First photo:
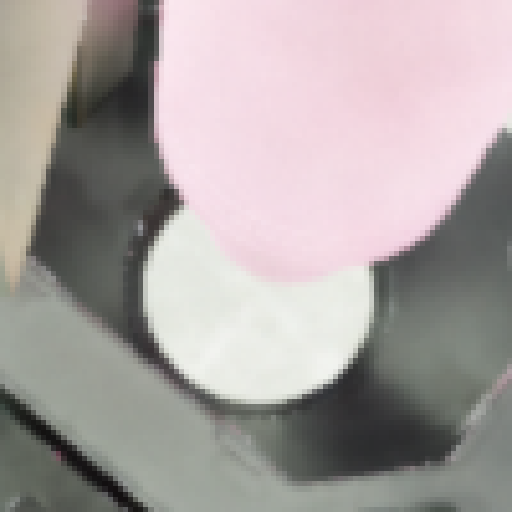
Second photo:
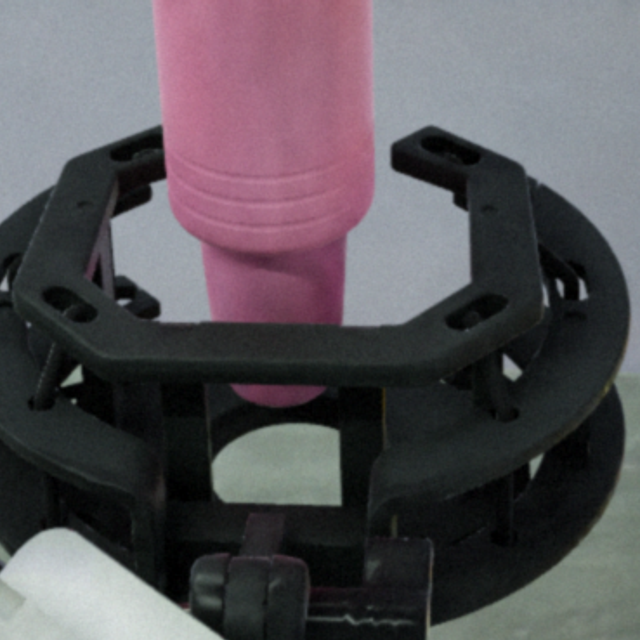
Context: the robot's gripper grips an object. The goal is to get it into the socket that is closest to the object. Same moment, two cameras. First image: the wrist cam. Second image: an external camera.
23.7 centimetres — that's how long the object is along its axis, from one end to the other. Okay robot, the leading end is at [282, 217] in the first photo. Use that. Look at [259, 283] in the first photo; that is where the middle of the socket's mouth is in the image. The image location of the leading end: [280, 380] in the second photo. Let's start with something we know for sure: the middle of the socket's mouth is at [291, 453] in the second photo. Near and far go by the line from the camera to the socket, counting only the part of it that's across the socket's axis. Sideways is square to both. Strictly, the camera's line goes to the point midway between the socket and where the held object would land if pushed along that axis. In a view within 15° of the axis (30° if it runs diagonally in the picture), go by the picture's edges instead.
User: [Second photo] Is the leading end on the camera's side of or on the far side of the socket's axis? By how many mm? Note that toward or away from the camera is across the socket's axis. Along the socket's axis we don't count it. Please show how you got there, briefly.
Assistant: The second photo: leading end at [280, 380], socket at [291, 453]
The first photo: leading end at [282, 217], socket at [259, 283]
Let g be the gap along the axis, d the offset away from the second photo's camera, and s the offset to the right in the second photo
s ≈ -1.5 mm
In the second photo it looks 11.8 mm out along the axis: 0.79 g + 0.61 d = 11.8
In the first photo it looks 8.0 mm out along the axis: 0.28 g + 0.94 d - 0.2 s = 8.0
Solving: g = 11.2 mm, d = 4.9 mm
So: Far side, 4.9 mm

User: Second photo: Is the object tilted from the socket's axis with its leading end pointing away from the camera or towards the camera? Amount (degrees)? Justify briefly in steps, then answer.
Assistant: If it were straight, the object would be seen about 54° from end-on
It's seen about 53° from end-on
Its top leans 54 - 53 = 1° towards the camera, so its leading end points away from the camera
So: Away, 1°

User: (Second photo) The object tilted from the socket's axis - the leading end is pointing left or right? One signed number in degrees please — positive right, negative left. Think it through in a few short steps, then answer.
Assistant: Leading end at [280, 380]
50 mm back along its center line: [268, 118]
If it were straight, that would be at [273, 115]
The difference has a component of 5.1 px left
At about 6.59 px/mm, that's 5.1 / 6.59 = 0.8 mm
Its top leans asin(0.8 / 50) = 1° that way, so its leading end points right
So: 1
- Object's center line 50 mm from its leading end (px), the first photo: [333, 67]
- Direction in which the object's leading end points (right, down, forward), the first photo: [-0.12, 0.32, 0.94]
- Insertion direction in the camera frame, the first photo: [-0.14, 0.33, 0.94]
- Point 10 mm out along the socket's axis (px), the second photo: [290, 403]
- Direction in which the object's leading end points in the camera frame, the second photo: [0.08, 0.80, 0.59]
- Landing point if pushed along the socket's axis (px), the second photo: [281, 435]
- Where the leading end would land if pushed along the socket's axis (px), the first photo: [271, 244]

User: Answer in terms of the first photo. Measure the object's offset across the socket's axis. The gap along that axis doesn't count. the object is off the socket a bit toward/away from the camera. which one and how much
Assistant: away, 5.1 mm

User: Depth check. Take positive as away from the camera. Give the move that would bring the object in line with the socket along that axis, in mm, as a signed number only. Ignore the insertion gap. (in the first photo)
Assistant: -5.1

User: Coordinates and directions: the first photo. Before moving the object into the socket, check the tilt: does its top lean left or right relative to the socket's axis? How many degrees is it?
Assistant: Left, 1°

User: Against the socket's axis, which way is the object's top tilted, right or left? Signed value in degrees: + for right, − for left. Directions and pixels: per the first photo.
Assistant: -1
